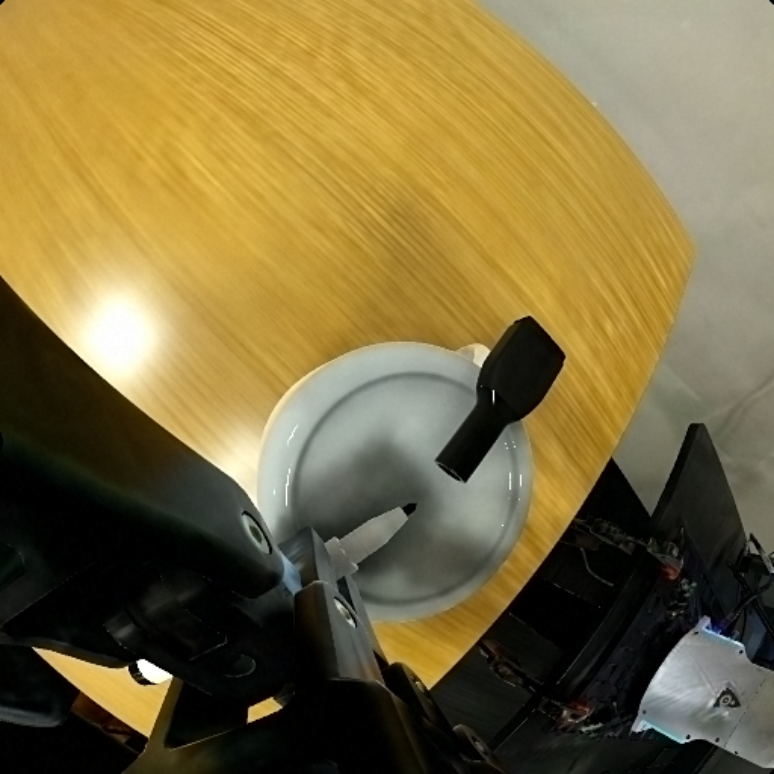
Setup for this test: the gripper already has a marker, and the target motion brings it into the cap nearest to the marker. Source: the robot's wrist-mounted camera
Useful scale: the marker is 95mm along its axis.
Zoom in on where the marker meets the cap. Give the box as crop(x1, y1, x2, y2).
crop(320, 410, 550, 640)
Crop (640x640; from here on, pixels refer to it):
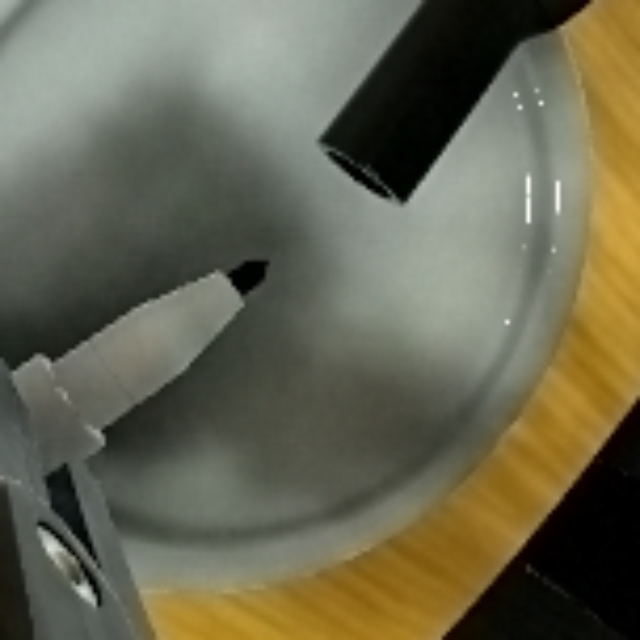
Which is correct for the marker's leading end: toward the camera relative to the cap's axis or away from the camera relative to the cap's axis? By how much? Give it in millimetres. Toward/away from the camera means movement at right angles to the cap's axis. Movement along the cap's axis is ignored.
Hard to tell from this view: probably between 4.0 mm toward and 8.0 mm away. A closer look or another angle would help.
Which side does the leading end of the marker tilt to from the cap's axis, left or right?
right
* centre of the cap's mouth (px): (358, 174)
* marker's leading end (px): (269, 260)
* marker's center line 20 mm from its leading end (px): (83, 392)
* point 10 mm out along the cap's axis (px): (290, 264)
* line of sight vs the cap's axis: 81.7°
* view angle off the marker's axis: 83.5°
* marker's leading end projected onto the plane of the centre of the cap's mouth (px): (343, 163)
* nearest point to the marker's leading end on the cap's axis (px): (284, 272)
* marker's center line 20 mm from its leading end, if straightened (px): (127, 434)
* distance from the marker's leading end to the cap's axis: 1.7 mm
